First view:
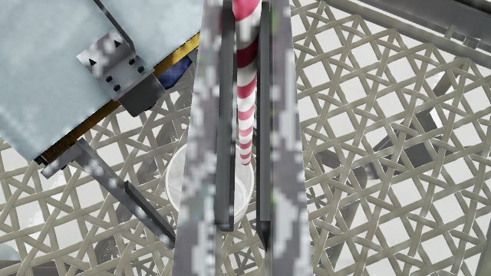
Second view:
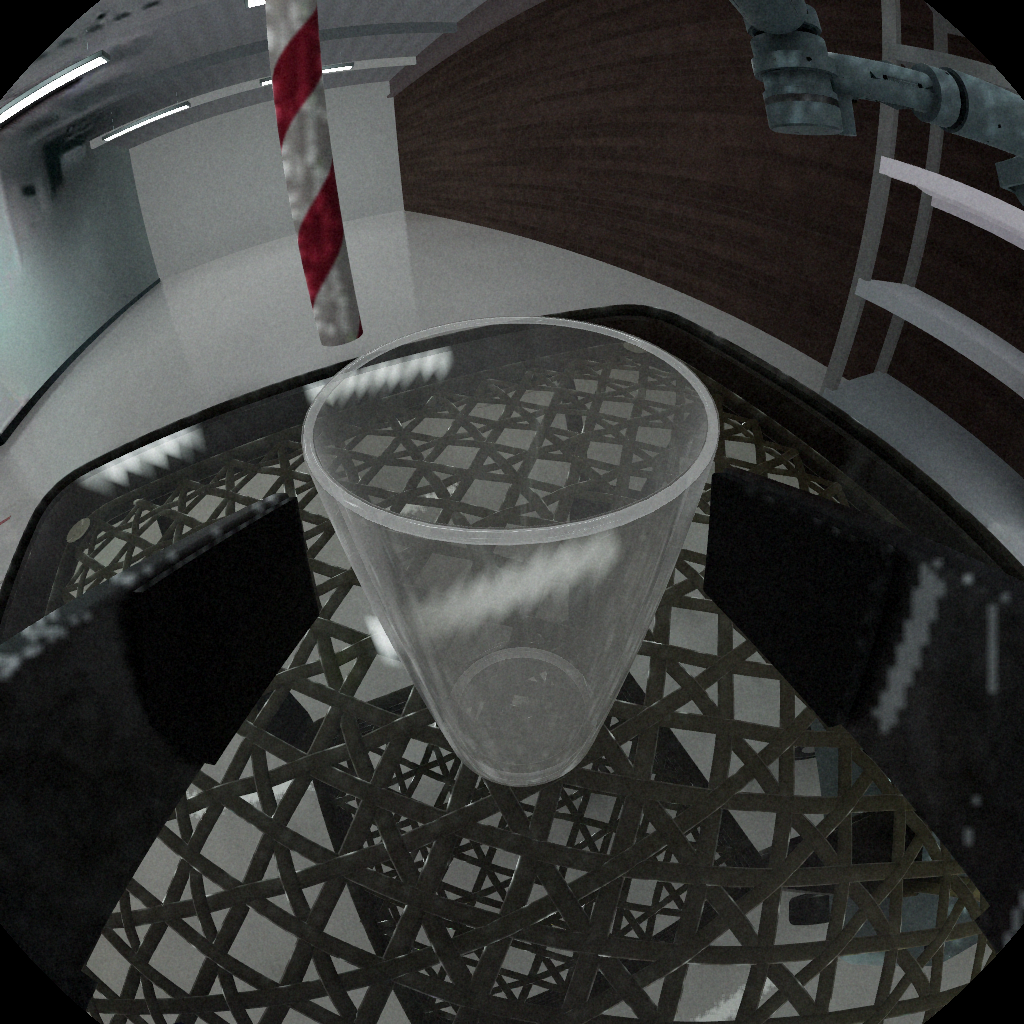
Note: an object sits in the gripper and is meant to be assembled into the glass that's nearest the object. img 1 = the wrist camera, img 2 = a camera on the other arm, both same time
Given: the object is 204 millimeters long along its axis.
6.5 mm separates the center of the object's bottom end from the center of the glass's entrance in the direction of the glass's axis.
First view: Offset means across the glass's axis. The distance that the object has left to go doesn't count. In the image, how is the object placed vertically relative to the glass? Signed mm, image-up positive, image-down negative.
+10.7 mm

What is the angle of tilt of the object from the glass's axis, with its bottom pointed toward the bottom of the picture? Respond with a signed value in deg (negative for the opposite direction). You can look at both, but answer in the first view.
0.6

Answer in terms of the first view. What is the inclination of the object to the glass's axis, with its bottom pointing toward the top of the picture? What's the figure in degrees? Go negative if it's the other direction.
-0.6

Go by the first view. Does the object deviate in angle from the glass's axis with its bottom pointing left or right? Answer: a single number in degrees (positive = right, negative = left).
-0.1

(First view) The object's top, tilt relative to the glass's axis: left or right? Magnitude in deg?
right, 0.1°
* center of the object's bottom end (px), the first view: (245, 160)
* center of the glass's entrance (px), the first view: (209, 178)
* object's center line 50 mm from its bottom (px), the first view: (245, 139)
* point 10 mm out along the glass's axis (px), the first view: (208, 176)
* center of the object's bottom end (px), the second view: (342, 337)
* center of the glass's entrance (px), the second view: (508, 383)
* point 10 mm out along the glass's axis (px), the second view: (505, 315)
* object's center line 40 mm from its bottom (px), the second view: (297, 75)
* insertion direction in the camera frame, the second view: [0.03, 0.72, 0.69]
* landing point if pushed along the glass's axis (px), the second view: (350, 374)
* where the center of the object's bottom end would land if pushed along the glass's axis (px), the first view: (245, 162)
